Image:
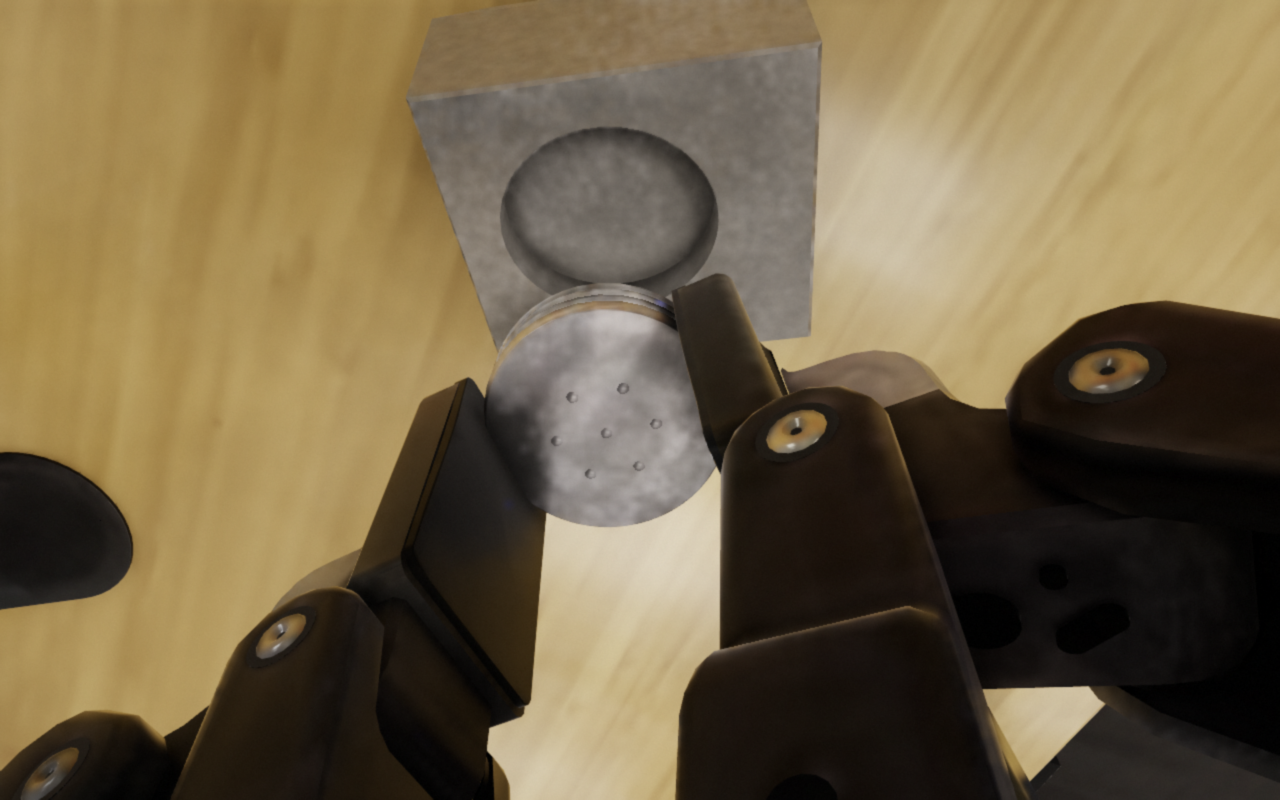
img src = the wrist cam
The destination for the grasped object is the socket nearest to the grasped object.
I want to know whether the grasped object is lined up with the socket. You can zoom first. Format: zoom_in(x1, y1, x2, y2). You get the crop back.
zoom_in(340, 10, 880, 550)
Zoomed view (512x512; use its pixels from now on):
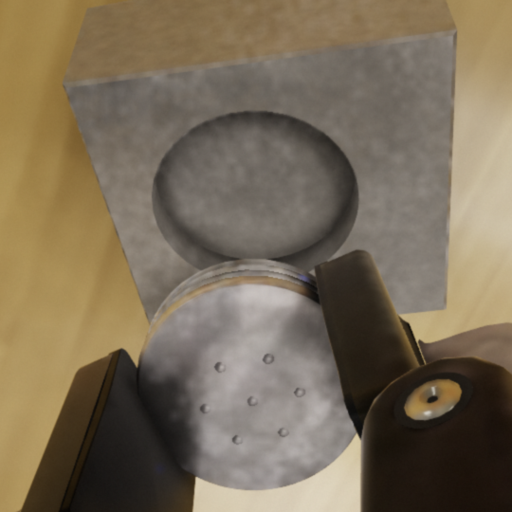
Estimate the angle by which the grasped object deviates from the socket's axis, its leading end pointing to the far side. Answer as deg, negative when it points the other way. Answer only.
23
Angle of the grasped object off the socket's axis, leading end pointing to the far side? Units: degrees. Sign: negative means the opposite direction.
23
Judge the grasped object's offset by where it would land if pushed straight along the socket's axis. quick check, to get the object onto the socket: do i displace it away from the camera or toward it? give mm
toward the camera, 6 mm
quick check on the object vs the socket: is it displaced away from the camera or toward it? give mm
away from the camera, 6 mm
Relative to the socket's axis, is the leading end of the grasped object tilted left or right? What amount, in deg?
right, 1°
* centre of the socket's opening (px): (255, 206)
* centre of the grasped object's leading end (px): (254, 365)
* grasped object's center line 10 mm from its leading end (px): (253, 398)
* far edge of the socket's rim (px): (255, 284)
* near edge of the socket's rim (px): (255, 110)
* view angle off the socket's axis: 36°
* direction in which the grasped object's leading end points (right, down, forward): [-0.02, -0.42, 0.91]
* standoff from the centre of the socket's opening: 29 mm
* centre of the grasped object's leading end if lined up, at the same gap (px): (255, 336)
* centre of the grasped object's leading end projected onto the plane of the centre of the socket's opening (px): (254, 234)
